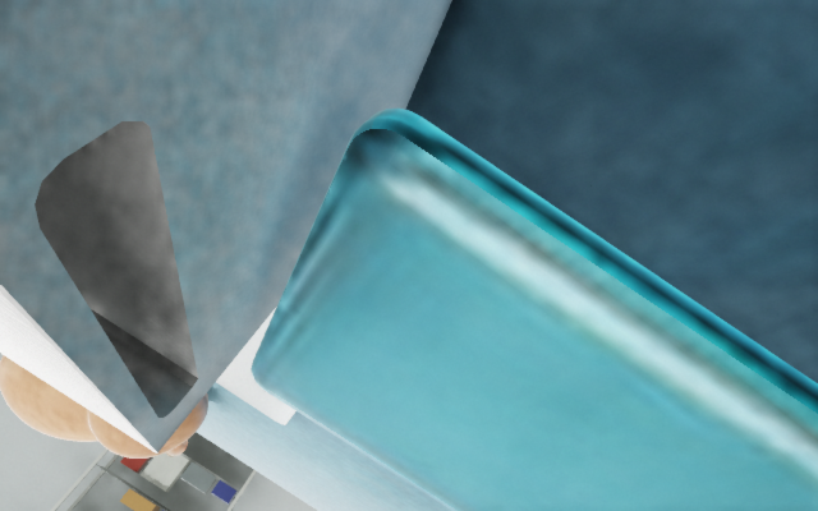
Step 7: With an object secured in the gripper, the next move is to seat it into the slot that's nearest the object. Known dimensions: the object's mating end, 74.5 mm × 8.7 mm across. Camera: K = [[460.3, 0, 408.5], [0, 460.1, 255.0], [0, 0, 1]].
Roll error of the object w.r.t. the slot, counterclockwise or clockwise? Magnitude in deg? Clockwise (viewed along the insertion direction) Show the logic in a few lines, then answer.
Across its leading end, its midline runs from [278, 286] to [301, 261]
Matched to the slot, that would run from [278, 289] to [302, 258]
So it's rolled about 13° clockwise
=> 13° clockwise
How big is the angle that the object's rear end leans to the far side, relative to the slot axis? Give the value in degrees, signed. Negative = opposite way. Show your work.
If it were straight, the object would be seen about 80° from end-on
It's seen about 80° from end-on
Its rear end leans 80 - 80 = 0°
=> 0
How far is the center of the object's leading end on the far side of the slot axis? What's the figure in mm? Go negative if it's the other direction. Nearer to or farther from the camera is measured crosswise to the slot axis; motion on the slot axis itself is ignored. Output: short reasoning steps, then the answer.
Leading end at [290, 273], slot at [157, 337]
Gap along the axis ≈ 6.5 mm
Pushed straight in, it lands at [259, 253]
Its miss has a component of 28.5 px to the far side
Scale that way ≈ 1.88 px/mm
Offset = 28.5 / 1.88 = 15.2 mm
=> 15.2
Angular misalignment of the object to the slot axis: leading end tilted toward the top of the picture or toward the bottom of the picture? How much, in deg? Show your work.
Leading end at [290, 273]
50 mm back along its center line: [528, 424]
If it were straight, that would be at [528, 427]
The difference has a component of 3.8 px toward the top of the picture
At about 5.72 px/mm, that's 3.8 / 5.72 = 0.7 mm
Its rear end leans asin(0.7 / 50) = 1° that way, so its leading end points toward the bottom of the picture
=> 1° down
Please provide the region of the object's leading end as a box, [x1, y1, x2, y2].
[246, 120, 358, 370]
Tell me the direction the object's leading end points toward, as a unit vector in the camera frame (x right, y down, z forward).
[-0.84, -0.54, -0.02]
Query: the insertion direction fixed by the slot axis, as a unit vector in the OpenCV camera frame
[-0.84, -0.55, -0.01]
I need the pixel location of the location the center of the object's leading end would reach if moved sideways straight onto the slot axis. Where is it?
[198, 364]
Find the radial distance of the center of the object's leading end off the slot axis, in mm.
23.8
